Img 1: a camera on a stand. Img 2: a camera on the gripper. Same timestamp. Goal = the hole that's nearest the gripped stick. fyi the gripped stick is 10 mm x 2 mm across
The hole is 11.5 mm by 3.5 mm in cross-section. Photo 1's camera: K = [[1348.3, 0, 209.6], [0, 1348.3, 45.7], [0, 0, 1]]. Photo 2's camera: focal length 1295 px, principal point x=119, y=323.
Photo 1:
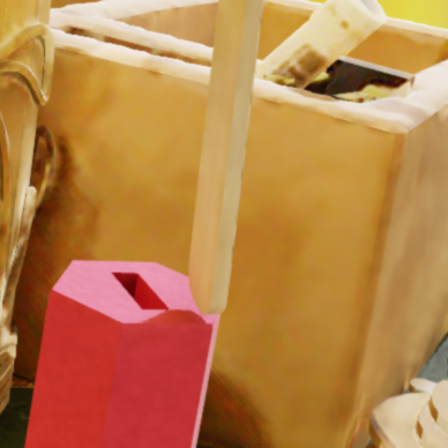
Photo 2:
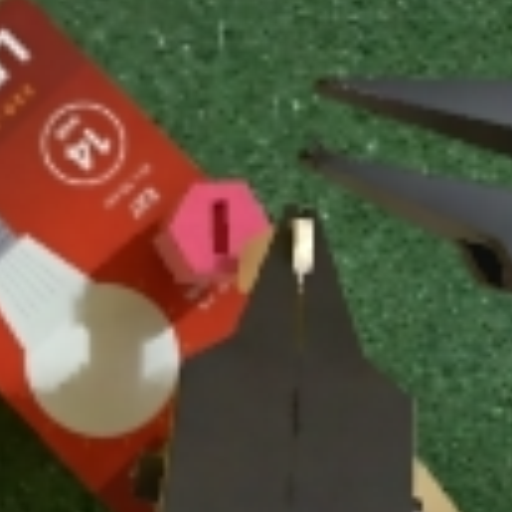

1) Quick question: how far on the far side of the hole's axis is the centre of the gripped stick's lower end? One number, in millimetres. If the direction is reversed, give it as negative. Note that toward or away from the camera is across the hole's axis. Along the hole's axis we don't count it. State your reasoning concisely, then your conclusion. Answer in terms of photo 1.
Leading end at x=205, y=305, hole at x=139, y=290
Gap along the axis ≈ 1.8 mm
Pushed straight in, it lands at x=202, y=320
Its miss has a component of 17.9 px towards the camera
Scale that way ≈ 3.05 px/mm
Offset = 17.9 / 3.05 = 5.9 mm
Answer: -5.9
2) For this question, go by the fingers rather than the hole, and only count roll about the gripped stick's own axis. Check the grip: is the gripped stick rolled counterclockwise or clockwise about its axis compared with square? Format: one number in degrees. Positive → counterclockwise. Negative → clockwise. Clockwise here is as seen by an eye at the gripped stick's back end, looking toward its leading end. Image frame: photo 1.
3
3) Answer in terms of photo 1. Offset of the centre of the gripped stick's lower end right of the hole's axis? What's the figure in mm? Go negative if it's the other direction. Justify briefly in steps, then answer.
Leading end at x=205, y=305, hole at x=139, y=290
Gap along the axis ≈ 1.8 mm
Pushed straight in, it lands at x=202, y=320
Its miss has a component of 66.8 px right
Scale that way ≈ 8.42 px/mm
Offset = 66.8 / 8.42 = 7.9 mm
Answer: 7.9
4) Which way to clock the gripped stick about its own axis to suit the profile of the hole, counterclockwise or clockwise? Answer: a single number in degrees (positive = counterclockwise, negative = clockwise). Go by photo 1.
7
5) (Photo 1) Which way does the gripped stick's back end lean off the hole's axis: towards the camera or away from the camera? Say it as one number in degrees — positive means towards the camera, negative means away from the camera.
5
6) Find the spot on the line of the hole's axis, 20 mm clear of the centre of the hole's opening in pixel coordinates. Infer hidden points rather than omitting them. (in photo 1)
x=167, y=131
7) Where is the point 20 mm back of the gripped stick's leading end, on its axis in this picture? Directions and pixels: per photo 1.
x=224, y=143
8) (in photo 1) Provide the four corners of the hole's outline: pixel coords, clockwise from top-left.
x=111, y=272, x=137, y=272, x=170, y=309, x=142, y=309
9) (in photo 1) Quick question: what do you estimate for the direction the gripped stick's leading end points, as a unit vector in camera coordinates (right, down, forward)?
[-0.11, 0.96, 0.25]
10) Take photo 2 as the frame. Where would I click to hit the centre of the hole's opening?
x=219, y=227
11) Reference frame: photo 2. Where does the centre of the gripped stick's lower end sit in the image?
x=243, y=267
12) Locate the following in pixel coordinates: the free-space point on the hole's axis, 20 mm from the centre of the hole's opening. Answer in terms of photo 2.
x=232, y=218
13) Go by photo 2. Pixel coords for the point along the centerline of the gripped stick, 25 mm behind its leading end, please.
x=251, y=266
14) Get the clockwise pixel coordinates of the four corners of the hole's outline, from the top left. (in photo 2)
x=211, y=200, x=227, y=200, x=228, y=254, x=212, y=254
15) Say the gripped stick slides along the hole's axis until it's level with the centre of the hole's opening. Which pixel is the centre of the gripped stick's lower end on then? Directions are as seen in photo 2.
x=242, y=267
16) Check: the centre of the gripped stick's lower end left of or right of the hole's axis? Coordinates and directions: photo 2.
right
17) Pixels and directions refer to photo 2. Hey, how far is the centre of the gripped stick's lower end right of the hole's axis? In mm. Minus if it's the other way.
4.9
